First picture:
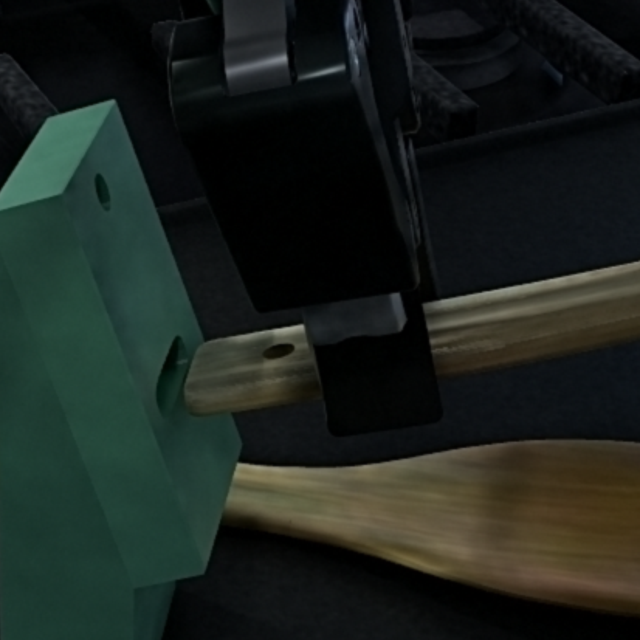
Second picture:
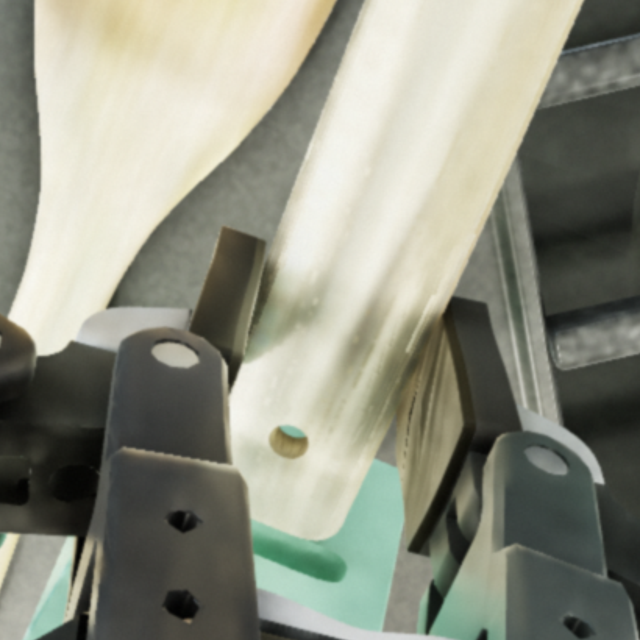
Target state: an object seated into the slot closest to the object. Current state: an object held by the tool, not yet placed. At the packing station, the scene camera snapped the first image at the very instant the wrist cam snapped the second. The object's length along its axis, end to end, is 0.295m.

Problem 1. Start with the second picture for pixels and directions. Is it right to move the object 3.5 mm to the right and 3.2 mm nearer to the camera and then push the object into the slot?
Yes. It's already straight, so go ahead.
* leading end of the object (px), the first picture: (193, 380)
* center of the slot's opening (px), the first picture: (171, 375)
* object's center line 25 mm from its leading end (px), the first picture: (317, 352)
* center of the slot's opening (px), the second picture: (269, 542)
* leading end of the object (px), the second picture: (260, 510)
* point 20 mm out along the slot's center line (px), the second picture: (306, 459)
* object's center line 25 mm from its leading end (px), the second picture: (305, 400)
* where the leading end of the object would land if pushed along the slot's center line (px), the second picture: (255, 520)
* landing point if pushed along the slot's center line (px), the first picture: (180, 383)
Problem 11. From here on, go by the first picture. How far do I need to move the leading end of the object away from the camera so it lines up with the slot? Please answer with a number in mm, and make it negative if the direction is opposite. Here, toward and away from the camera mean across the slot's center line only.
-4.4
